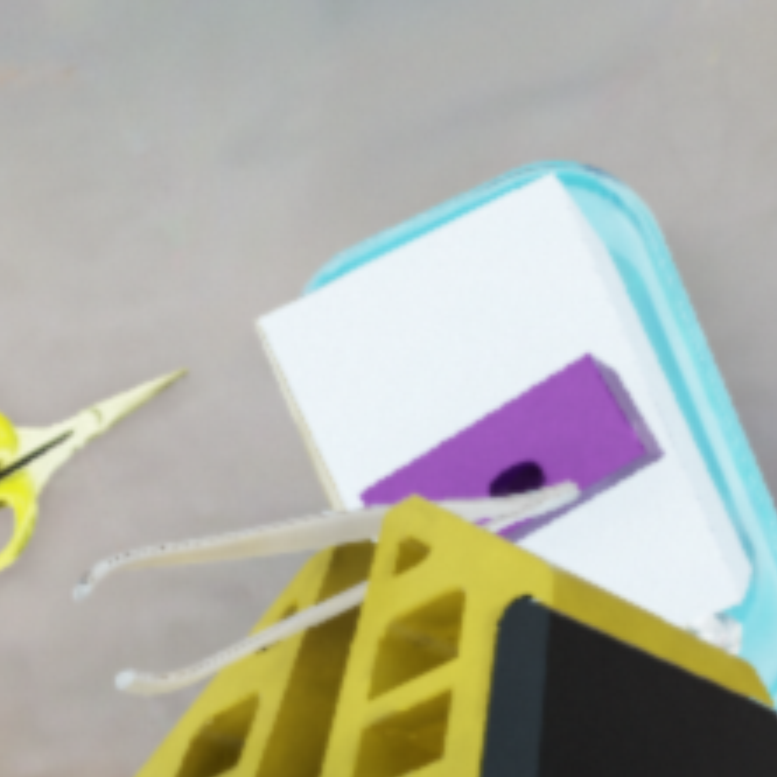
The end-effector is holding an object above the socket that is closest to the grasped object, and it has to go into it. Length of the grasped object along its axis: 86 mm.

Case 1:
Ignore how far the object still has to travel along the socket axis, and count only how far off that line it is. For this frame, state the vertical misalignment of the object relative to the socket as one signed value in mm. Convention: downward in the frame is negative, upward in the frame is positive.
-1 mm
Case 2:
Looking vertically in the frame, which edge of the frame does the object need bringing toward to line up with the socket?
The top edge
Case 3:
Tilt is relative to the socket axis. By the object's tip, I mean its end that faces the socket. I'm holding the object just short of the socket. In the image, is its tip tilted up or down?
Up
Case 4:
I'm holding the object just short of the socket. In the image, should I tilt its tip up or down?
Down
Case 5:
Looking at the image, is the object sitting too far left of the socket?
No
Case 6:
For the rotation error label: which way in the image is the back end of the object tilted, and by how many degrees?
Left, 18°
